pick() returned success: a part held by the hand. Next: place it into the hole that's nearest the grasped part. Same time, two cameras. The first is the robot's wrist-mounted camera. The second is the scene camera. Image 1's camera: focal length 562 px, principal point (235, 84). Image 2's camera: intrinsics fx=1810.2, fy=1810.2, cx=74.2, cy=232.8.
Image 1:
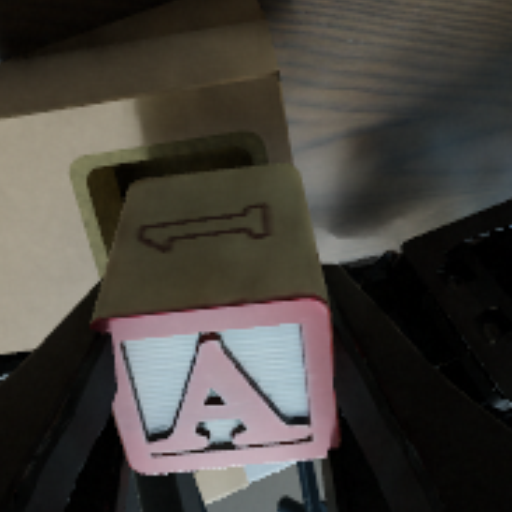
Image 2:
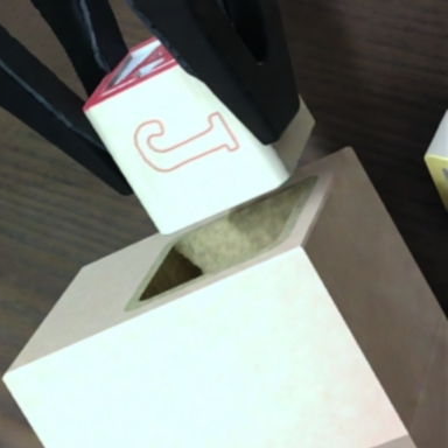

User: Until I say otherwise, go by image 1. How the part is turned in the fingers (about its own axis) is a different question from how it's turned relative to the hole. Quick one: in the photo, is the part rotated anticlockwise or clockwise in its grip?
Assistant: It's rotated anticlockwise in its grip.
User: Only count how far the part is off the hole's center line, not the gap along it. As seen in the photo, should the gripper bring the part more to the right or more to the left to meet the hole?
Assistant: It should bring it more to the left.
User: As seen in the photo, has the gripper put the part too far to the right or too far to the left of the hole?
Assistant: It has put it too far to the right.
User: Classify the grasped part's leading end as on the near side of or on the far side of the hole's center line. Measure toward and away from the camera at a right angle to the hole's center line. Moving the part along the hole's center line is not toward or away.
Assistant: near side
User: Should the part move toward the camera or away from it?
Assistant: away
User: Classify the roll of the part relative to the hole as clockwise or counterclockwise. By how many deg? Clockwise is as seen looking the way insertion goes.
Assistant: clockwise, 2°
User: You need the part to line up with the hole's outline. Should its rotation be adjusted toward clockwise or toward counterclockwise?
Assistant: It should be adjusted toward counterclockwise.
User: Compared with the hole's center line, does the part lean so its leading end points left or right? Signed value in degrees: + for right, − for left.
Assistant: -1
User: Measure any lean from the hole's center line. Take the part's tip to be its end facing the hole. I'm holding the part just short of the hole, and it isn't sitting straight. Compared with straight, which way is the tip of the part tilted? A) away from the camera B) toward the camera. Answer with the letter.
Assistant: B
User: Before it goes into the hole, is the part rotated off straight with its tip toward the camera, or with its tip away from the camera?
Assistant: It's rotated with its tip toward the camera.
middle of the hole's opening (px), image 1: (182, 229)
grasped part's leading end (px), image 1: (223, 241)
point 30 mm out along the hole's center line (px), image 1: (164, 346)
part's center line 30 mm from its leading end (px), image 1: (221, 392)
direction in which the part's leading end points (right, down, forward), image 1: [-0.01, -0.40, 0.92]
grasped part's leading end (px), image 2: (239, 178)
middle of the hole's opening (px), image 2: (222, 242)
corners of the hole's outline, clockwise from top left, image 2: (175, 240), (307, 181), (275, 243), (134, 305)
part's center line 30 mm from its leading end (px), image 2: (162, 52)
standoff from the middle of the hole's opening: 9.8 mm
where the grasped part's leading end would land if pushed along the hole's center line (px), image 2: (263, 219)
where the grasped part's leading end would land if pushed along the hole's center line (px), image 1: (224, 211)
